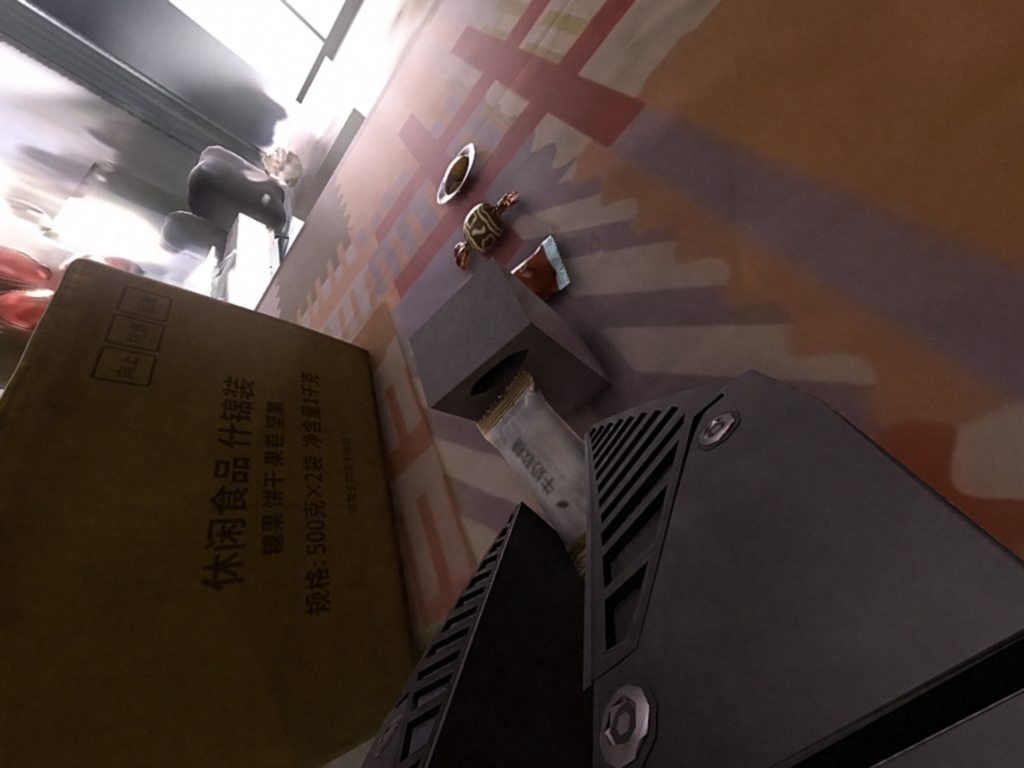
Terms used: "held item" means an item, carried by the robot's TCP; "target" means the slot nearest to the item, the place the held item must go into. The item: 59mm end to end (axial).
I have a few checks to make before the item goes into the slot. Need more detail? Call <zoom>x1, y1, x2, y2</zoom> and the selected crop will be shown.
<zoom>340, 230, 670, 560</zoom>
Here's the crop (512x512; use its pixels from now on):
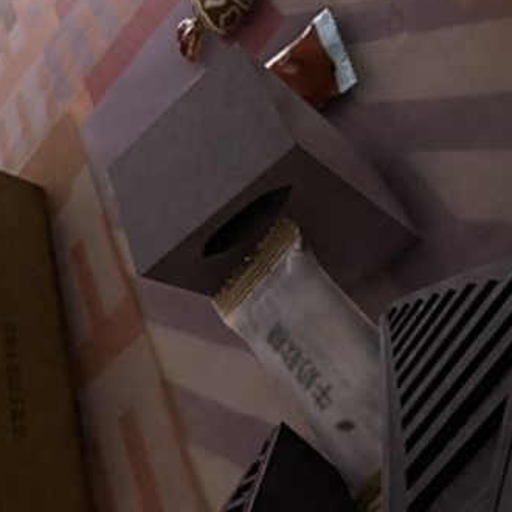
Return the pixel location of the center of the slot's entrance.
(246, 222)
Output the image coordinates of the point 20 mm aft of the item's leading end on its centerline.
(301, 324)
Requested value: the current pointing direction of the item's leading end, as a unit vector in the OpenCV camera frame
[-0.55, -0.62, 0.56]
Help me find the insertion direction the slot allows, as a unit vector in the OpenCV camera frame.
[-0.35, -0.77, 0.53]
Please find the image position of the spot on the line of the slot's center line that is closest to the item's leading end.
(253, 238)
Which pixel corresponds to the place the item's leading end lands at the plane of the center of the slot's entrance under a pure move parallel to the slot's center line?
(240, 242)
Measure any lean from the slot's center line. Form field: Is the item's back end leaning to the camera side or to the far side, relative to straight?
The back end leans 3.9° to the camera side.
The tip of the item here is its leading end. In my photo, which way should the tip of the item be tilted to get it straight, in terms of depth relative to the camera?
Toward the camera
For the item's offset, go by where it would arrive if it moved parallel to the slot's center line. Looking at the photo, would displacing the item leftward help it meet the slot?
No
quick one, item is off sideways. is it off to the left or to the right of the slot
to the left
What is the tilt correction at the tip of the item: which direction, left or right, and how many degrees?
Right, 14.0°
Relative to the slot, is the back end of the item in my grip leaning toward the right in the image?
Yes
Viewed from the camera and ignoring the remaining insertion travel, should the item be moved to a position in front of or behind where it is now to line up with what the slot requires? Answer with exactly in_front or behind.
in_front
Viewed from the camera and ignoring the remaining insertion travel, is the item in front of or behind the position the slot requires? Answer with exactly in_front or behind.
behind
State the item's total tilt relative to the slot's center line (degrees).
14.5
